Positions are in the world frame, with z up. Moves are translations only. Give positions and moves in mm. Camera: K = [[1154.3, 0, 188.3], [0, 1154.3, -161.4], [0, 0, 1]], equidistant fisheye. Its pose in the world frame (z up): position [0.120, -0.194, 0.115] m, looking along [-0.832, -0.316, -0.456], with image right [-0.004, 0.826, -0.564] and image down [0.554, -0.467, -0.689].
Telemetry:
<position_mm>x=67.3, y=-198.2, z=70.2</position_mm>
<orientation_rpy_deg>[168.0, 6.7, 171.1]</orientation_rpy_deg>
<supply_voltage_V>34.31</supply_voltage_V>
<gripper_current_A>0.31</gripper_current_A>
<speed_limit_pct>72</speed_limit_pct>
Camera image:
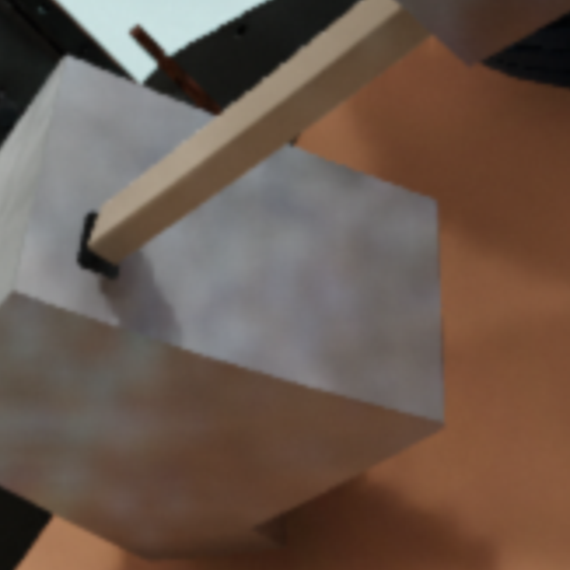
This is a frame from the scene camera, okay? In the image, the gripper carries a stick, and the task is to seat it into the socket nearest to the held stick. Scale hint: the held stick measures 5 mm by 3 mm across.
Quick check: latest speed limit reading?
72%

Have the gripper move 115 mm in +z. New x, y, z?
x=67.3, y=-198.2, z=185.2
